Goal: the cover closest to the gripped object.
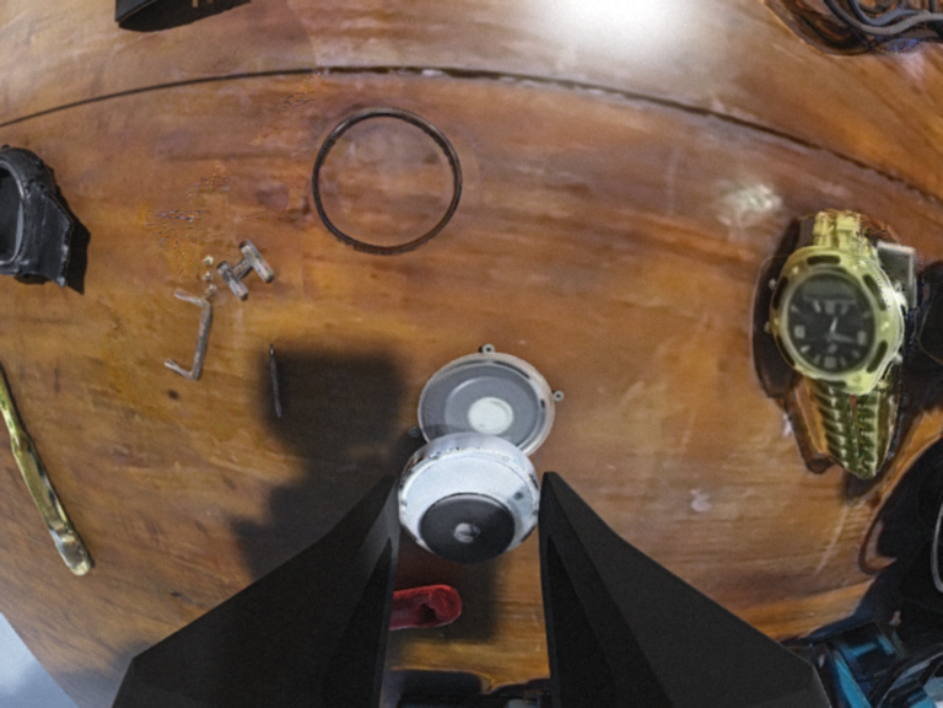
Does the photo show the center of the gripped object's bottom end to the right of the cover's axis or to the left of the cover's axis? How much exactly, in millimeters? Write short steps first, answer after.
Leading end at (469, 492), cover at (489, 419)
Gap along the axis ≈ 32.6 mm
Pushed straight on, it lands at (471, 427)
Its miss has a component of 17.6 px to the left
Scale that way ≈ 3.24 px/mm
Offset = 17.6 / 3.24 = 5.4 mm
Answer: 5.4 mm left
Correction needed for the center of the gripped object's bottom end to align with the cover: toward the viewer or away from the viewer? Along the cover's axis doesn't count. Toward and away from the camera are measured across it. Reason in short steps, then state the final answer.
Leading end at (469, 492), cover at (489, 419)
Gap along the axis ≈ 32.6 mm
Pushed straight on, it lands at (471, 427)
Its miss has a component of 7.2 px away from the viewer
Scale that way ≈ 2.79 px/mm
Offset = 7.2 / 2.79 = 2.6 mm
Answer: toward
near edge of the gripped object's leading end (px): (468, 432)
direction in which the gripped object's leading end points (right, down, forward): [0.00, -0.34, 0.94]
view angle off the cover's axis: 30 deg
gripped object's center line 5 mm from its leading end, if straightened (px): (468, 504)
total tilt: 2 deg
